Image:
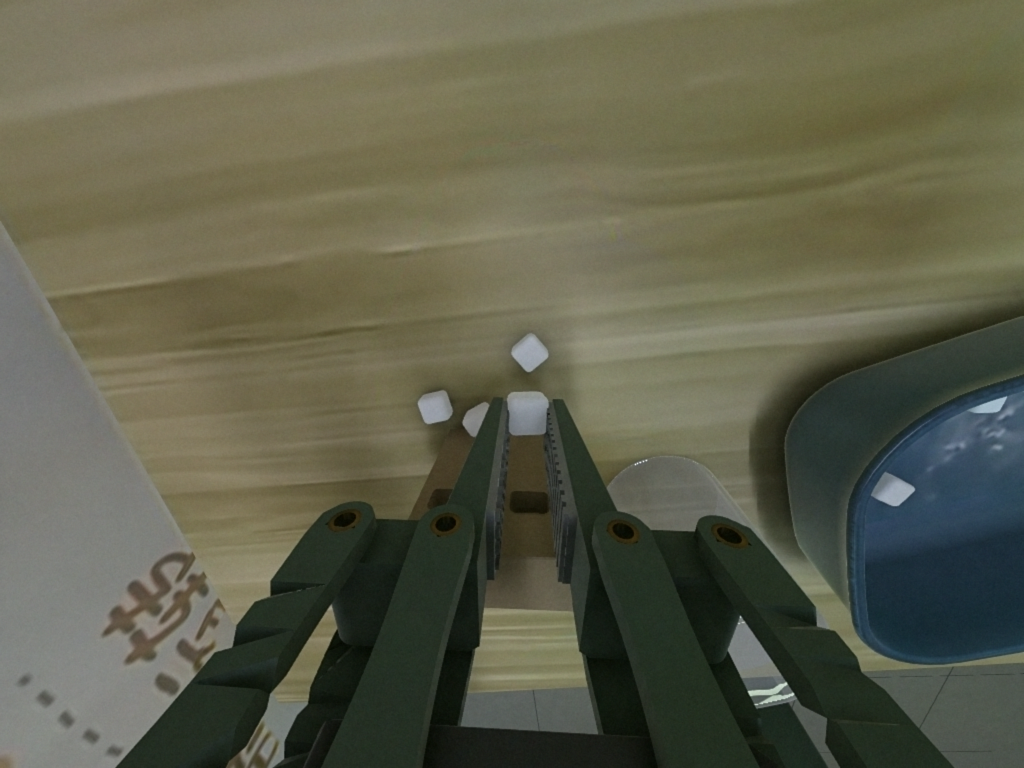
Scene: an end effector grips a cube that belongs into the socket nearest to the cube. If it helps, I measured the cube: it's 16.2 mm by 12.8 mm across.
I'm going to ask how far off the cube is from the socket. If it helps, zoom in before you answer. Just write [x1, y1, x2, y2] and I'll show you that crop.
[440, 370, 610, 540]
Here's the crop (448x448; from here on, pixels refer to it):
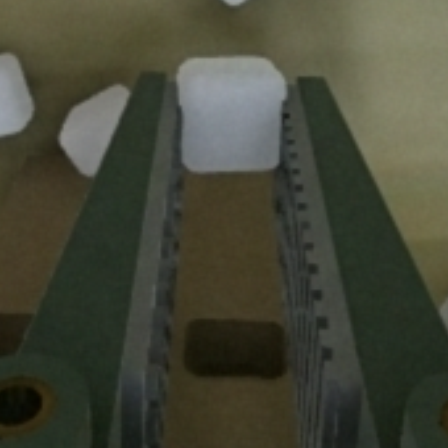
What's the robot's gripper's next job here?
Tilt the cube's rear end 4 degrees closer to the camera, pivoting on its leading end. Twist it 10 degrees clockwise, as seen from its rear end. Shift the cube 2.1 mm right and 6.9 mm closer to the camera. Then push it straight in.
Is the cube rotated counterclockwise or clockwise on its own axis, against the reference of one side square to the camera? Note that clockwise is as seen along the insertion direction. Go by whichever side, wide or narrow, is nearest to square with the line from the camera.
counterclockwise
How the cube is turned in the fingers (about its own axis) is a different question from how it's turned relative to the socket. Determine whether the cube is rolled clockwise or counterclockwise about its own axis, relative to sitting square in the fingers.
counterclockwise
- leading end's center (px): [227, 159]
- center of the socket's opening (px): [235, 347]
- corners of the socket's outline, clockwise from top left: [185, 318], [284, 321], [290, 379], [181, 375]
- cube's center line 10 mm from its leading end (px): [229, 102]
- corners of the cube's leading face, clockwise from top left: [175, 146], [266, 143], [283, 174], [184, 178]
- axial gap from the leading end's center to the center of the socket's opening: 31.7 mm
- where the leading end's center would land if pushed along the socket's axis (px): [223, 319]
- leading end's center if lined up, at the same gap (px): [240, 181]
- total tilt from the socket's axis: 4 degrees
